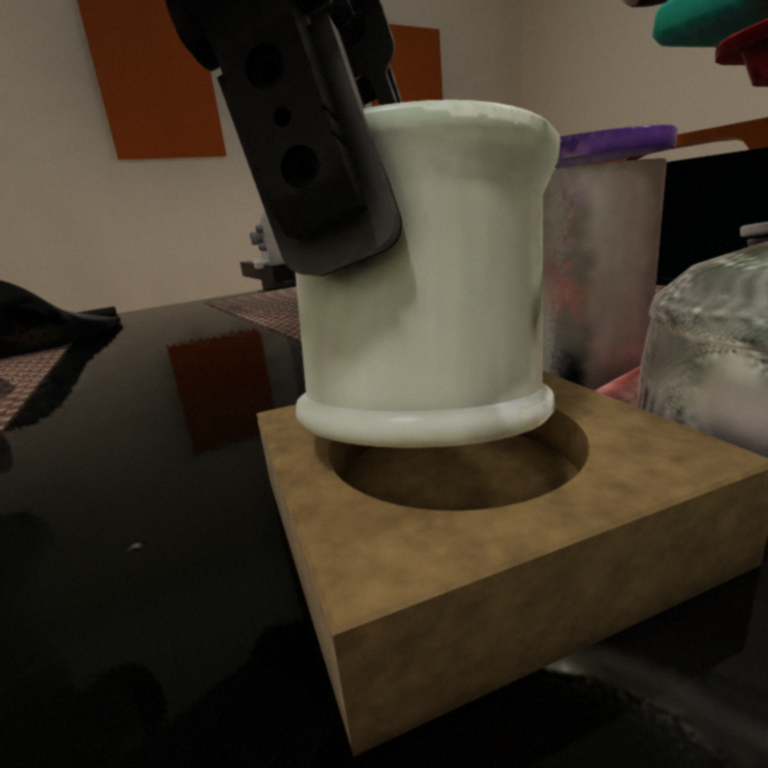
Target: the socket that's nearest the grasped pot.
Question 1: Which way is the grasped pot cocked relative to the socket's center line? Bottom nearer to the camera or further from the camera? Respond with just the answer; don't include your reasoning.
Nearer

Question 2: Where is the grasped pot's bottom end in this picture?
(422,410)

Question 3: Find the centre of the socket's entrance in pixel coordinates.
(452,436)

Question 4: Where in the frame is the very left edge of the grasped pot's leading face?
(300,414)

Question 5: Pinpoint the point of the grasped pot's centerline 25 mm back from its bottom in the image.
(418,313)

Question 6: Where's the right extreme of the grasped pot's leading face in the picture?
(551,406)

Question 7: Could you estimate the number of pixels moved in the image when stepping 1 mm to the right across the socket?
3.9

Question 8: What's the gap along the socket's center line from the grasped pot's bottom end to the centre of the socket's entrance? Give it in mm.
7.4 mm

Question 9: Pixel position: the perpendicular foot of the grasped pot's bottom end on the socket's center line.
(451,409)

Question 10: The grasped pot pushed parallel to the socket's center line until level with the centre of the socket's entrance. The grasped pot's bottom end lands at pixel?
(424,436)
